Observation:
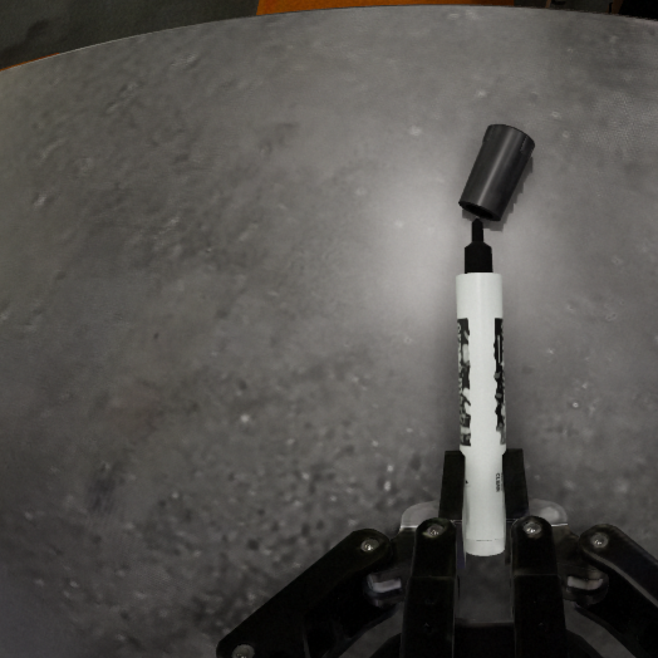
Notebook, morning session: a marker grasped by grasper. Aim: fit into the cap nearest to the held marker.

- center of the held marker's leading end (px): (476, 217)
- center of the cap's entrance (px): (479, 211)
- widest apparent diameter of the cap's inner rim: 30 px
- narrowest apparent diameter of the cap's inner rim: 7 px
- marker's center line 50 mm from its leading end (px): (481, 360)
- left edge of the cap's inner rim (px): (465, 205)
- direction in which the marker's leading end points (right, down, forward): [-0.02, -1.00, -0.03]
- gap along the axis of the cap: 3 mm
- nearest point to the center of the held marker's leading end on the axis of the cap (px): (476, 218)
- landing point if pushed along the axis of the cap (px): (480, 210)
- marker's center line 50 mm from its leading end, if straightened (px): (420, 348)

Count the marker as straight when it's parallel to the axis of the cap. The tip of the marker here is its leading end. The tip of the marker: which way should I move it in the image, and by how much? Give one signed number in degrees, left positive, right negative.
-24°

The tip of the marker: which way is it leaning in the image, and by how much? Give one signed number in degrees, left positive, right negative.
24°

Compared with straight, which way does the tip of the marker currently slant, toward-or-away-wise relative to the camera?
Away from the camera

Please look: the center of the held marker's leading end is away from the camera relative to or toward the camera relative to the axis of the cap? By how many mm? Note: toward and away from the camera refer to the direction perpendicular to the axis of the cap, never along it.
toward, 2 mm

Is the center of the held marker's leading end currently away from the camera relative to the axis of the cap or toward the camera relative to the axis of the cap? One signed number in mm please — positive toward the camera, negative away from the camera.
2
